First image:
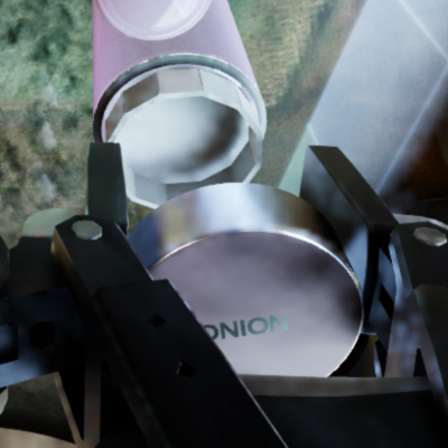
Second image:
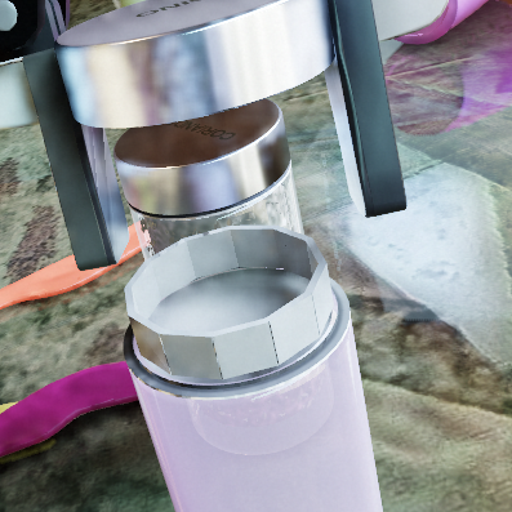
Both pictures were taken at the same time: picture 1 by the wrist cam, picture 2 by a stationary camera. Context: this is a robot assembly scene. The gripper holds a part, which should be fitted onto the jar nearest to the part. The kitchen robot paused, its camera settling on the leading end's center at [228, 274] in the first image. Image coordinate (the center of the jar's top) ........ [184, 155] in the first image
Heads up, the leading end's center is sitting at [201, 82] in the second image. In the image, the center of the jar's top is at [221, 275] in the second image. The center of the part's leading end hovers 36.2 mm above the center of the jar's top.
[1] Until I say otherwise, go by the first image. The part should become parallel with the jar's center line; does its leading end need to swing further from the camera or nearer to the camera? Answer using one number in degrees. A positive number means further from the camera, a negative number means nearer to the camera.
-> -5
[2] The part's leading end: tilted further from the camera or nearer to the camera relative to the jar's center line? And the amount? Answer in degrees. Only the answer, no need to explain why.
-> 5° further
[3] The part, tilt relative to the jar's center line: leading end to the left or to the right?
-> Left
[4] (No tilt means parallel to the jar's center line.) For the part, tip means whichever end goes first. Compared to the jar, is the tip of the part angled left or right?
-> Left.
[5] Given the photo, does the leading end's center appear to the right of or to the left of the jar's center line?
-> Right
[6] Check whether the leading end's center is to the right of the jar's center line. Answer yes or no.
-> Yes
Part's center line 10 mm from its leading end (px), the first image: [238, 314]
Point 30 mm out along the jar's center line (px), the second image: [184, 125]
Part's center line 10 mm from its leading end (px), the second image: [188, 21]
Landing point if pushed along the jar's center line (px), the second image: [244, 267]
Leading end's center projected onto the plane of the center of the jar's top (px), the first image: [202, 151]
